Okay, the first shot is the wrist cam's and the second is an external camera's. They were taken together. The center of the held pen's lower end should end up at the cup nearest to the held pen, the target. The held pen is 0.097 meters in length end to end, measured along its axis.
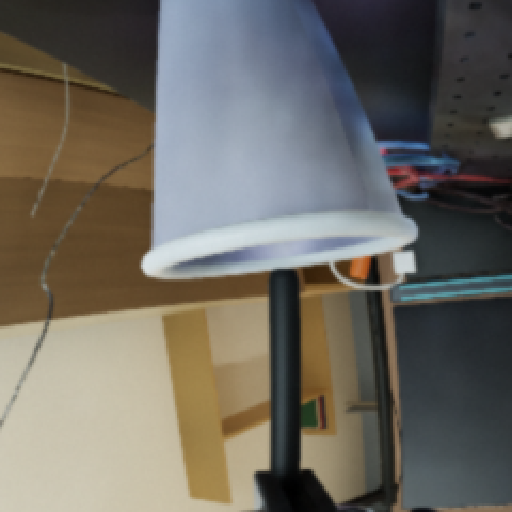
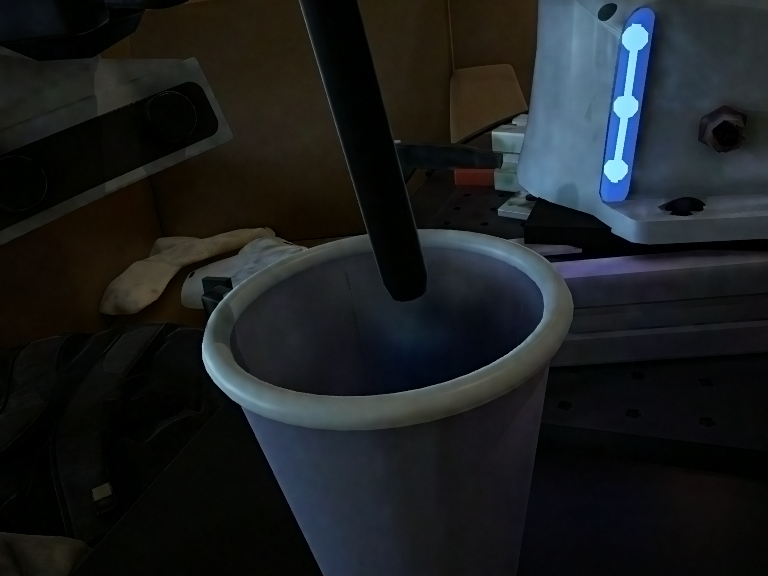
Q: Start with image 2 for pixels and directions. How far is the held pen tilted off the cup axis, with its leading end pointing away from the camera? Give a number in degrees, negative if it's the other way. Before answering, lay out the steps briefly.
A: If it were straight, the held pen would be seen about 63° from end-on
It's seen about 60° from end-on
Its tail end leans 63 - 60 = 3° closer to the camera, so its leading end points farther from the camera
Answer: 3

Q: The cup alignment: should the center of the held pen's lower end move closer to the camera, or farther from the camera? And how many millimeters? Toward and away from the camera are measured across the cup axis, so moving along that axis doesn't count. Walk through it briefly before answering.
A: Image 2: leading end at (408,291), cup at (383,297)
Image 1: leading end at (283,270), cup at (281,258)
Let g be the gap along the axis, d the offset away from image 2's camera, and s the offset to the right in image 2
s ≈ 6.3 mm
In image 2 it looks 0.6 mm out along the axis: 0.89 g + 0.46 d - 0.01 s = 0.6
In image 1 it looks 0.0 mm across the axis (right is positive): 0.8 d + 0.61 s = 0.0
Solving: g = 3.2 mm, d = -4.8 mm
Answer: farther, 4.8 mm

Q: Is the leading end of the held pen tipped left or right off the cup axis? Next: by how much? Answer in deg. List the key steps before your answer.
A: Leading end at (408,291)
50 mm back along its center line: (351,82)
If it were straight, that would be at (380,73)
The difference has a component of 30.3 px left
At about 4.96 px/mm, that's 30.3 / 4.96 = 6.1 mm
Its tail end leans asin(6.1 / 50) = 7° that way, so its leading end points right
Answer: right, 7°

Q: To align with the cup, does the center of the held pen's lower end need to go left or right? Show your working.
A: Leading end at (408,291), cup at (383,297)
Gap along the axis ≈ 3.2 mm
Pushed straight in, it lands at (410,303)
Its miss has a component of 26.4 px right
Scale that way ≈ 4.17 px/mm
Offset = 26.4 / 4.17 = 6.3 mm
Answer: left
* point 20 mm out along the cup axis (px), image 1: (290,320)
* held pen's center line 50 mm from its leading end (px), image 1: (285,417)
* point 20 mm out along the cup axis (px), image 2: (371,221)
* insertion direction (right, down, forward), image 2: [0.13, 0.88, 0.45]
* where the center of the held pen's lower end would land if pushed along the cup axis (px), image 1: (281,261)

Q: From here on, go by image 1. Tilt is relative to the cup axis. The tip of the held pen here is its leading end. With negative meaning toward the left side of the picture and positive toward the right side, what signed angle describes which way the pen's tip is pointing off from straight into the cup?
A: +6°

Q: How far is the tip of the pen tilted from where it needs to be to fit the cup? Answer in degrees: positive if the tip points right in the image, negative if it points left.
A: +6°
